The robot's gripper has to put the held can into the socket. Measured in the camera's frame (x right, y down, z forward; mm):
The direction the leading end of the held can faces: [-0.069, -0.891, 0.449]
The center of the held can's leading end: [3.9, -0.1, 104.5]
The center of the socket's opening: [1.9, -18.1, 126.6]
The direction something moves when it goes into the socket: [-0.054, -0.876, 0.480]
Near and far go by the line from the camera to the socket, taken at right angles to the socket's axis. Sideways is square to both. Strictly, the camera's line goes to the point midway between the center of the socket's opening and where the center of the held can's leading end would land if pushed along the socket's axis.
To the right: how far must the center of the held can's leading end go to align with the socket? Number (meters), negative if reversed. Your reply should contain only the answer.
-0.001
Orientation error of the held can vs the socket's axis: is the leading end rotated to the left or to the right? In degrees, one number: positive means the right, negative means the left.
-1
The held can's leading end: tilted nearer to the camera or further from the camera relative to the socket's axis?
nearer
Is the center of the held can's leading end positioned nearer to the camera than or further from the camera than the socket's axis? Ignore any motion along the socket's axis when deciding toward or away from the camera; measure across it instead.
nearer
